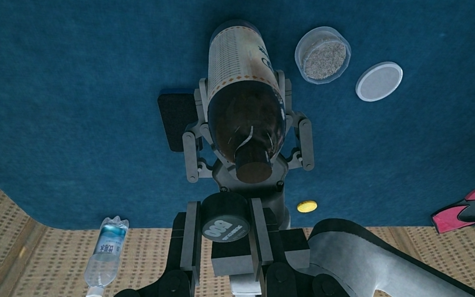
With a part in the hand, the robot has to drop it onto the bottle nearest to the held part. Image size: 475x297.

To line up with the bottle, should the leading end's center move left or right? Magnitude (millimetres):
21 mm right
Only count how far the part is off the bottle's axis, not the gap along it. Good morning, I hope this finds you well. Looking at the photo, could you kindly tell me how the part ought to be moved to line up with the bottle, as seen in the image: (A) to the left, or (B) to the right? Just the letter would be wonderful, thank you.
B
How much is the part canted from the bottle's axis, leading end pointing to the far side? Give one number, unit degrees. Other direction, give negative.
7
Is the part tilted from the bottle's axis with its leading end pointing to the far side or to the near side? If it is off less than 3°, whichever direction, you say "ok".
Far side
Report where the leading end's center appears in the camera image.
(224, 206)
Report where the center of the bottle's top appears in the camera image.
(254, 173)
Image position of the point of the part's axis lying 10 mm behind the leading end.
(225, 221)
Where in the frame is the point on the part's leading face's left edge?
(201, 208)
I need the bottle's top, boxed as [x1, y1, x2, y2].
[236, 161, 272, 183]
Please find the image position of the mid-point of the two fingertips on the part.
(224, 218)
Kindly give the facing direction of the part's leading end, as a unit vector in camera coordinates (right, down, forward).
[-0.08, -0.64, 0.76]
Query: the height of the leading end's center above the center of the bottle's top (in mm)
22
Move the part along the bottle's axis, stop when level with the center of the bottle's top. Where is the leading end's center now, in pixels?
(223, 177)
